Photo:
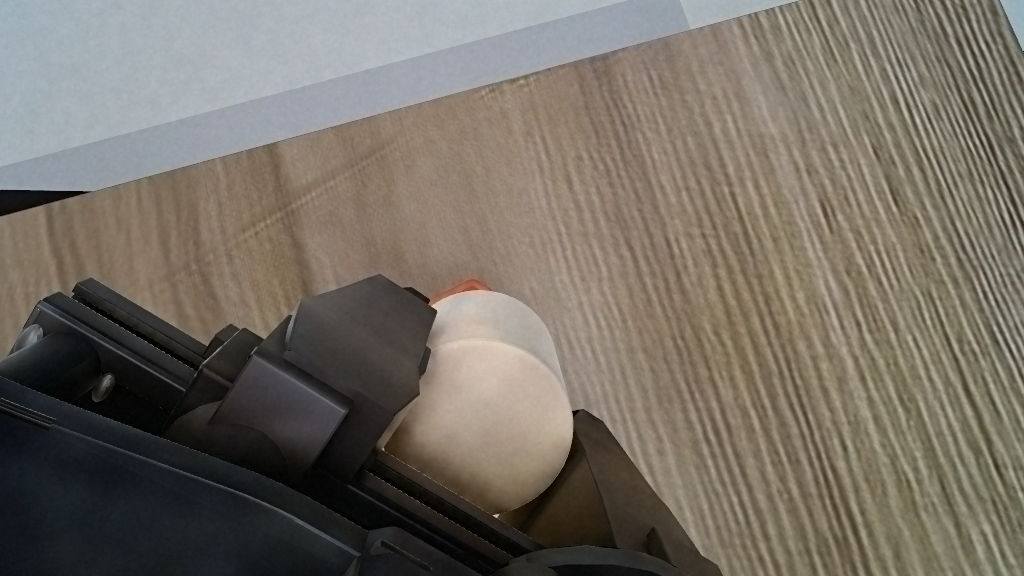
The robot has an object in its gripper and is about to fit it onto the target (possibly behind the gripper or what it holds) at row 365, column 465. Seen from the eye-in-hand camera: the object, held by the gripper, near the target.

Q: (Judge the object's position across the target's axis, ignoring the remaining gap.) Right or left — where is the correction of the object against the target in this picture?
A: Left
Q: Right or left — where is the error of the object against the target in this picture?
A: Right
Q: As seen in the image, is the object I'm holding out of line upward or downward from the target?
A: downward
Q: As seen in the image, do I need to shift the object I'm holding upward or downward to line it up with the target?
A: upward
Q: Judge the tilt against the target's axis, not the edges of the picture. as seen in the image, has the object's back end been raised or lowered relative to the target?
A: it's been lowered.
